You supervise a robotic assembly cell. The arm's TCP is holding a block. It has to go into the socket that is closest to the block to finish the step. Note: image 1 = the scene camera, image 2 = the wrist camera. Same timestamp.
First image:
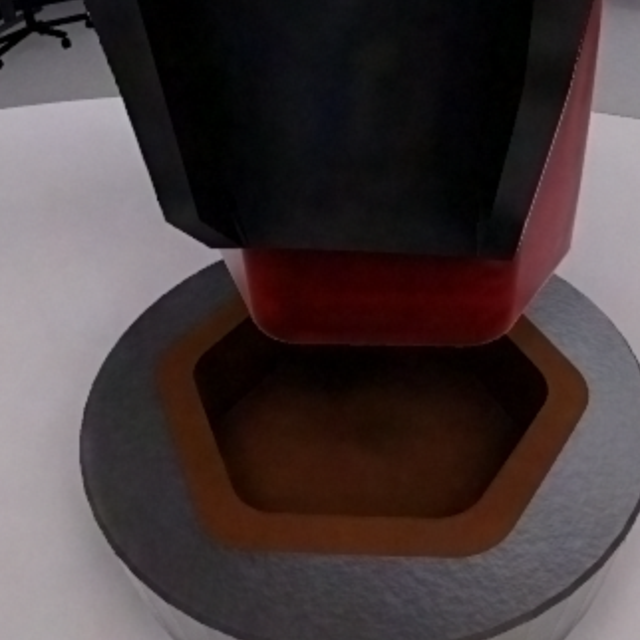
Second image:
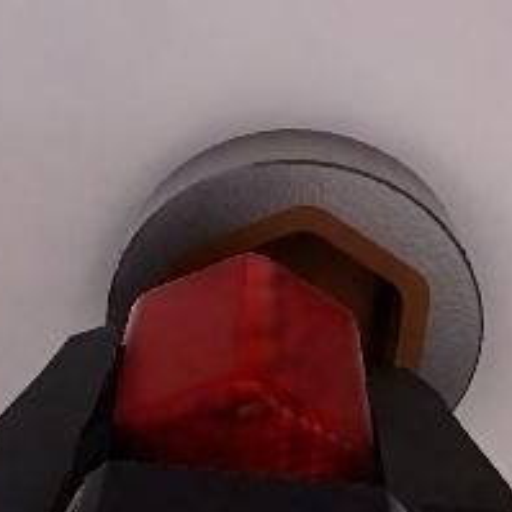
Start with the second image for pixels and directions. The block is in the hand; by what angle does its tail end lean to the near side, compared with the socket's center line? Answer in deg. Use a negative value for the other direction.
0
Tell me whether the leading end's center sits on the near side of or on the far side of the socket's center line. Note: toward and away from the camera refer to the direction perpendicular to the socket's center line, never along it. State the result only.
near side
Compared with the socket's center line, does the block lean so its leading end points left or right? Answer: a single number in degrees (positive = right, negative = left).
0
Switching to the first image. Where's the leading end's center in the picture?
(386, 242)
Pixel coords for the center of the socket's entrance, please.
(364, 377)
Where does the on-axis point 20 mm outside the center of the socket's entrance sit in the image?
(357, 239)
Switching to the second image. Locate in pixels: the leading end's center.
(240, 357)
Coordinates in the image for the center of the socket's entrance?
(290, 336)
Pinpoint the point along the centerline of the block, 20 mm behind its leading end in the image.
(236, 423)
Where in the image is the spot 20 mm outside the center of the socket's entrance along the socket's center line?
(291, 394)
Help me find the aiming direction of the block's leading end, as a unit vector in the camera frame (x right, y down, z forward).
[0.10, -0.40, 0.91]
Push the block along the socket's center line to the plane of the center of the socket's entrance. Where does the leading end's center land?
(243, 320)
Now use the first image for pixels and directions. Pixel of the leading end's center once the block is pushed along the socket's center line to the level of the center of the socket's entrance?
(388, 328)
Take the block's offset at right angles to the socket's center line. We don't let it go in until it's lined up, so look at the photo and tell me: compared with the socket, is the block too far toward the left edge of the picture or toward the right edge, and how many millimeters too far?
Toward the right edge, 3.2 mm
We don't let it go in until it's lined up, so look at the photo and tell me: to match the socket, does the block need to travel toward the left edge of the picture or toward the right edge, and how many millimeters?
Toward the left edge, 3.2 mm
